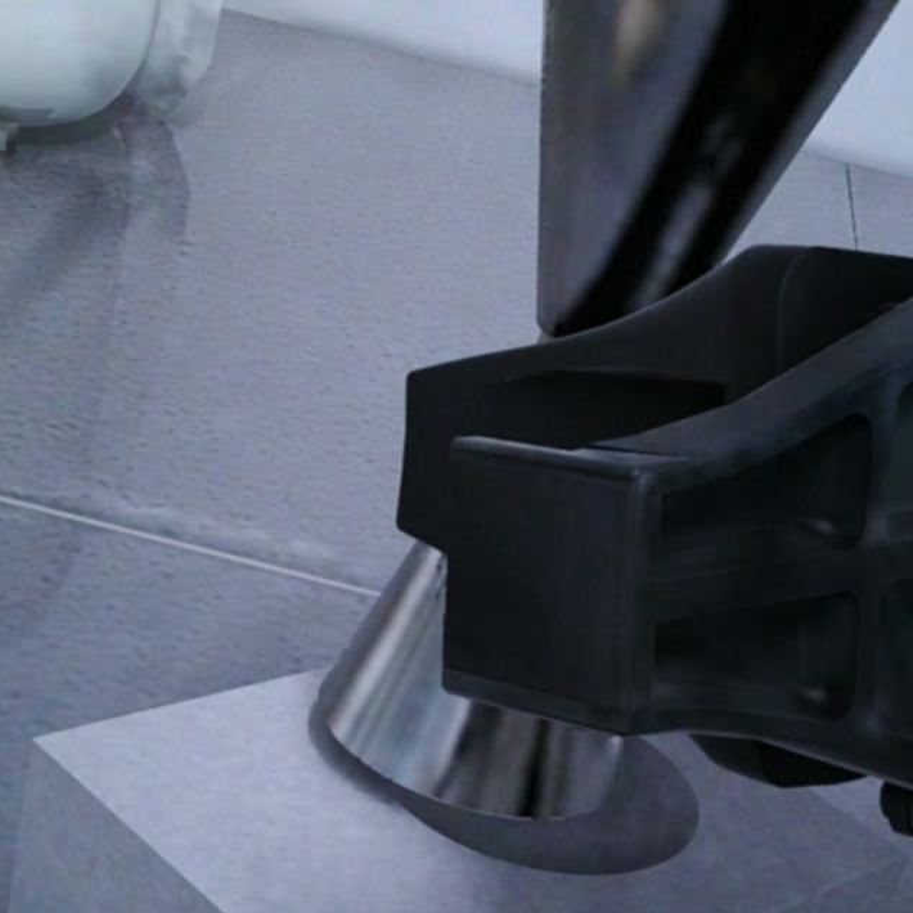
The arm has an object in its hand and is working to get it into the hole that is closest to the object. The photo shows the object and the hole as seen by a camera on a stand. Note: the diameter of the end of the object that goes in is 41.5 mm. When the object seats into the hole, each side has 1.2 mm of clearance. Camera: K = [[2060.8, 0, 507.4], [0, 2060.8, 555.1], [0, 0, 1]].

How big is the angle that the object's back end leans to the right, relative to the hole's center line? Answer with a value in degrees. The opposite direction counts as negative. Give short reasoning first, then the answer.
Leading end at [470, 733]
50 mm back along its center line: [582, 383]
If it were straight, that would be at [556, 382]
The difference has a component of 25.9 px to the right
At about 8.19 px/mm, that's 25.9 / 8.19 = 3.2 mm
Its back end leans asin(3.2 / 50) = 4° that way, so its leading end points to the left
=> 4
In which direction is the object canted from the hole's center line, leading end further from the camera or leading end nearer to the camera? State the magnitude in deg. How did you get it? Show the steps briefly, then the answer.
If it were straight, the object would be seen about 61° from end-on
It's seen about 64° from end-on
Its back end leans 64 - 61 = 3° further from the camera, so its leading end points nearer to the camera
=> 3 deg nearer
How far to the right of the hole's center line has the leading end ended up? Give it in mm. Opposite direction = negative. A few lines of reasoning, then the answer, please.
Leading end at [470, 733], hole at [537, 777]
Gap along the axis ≈ 3.3 mm
Pushed straight in, it lands at [465, 754]
Its miss has a component of 74.6 px to the left
Scale that way ≈ 7.6 px/mm
Offset = 74.6 / 7.6 = 9.8 mm
=> -9.8
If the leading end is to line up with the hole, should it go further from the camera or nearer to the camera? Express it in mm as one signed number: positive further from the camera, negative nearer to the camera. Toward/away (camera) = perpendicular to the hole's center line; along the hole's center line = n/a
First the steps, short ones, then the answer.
Leading end at [470, 733], hole at [537, 777]
Gap along the axis ≈ 3.3 mm
Pushed straight in, it lands at [465, 754]
Its miss has a component of 4.4 px further from the camera
Scale that way ≈ 3.79 px/mm
Offset = 4.4 / 3.79 = 1.2 mm
=> -1.2
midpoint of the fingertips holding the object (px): [486, 434]
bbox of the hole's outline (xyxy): [372, 691, 699, 874]
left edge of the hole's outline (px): [375, 736]
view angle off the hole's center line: 60 deg
